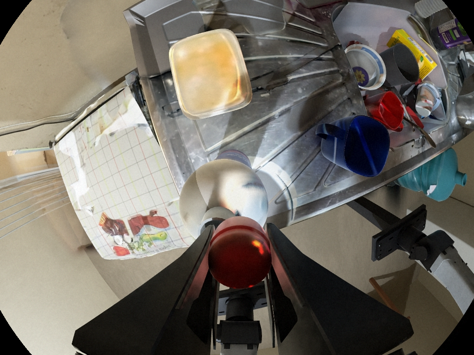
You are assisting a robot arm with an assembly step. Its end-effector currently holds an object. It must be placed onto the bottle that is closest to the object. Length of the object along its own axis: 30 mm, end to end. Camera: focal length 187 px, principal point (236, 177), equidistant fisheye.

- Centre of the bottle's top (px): (217, 235)
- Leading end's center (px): (239, 240)
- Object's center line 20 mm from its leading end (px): (239, 255)
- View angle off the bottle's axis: 31°
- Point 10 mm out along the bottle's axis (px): (214, 244)
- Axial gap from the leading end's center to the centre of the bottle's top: 5.8 mm
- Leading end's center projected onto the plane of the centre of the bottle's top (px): (239, 235)
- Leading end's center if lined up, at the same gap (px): (215, 240)

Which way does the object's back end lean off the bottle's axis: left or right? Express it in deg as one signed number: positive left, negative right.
1

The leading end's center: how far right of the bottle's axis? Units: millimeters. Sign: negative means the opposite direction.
12.8

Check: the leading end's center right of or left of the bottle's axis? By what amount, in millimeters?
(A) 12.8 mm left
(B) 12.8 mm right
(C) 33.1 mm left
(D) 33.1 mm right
B

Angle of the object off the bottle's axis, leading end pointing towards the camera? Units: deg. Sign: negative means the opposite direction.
-14

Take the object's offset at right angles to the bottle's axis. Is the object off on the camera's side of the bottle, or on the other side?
the camera's side

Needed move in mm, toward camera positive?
-1.6 mm
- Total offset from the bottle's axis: 12.9 mm
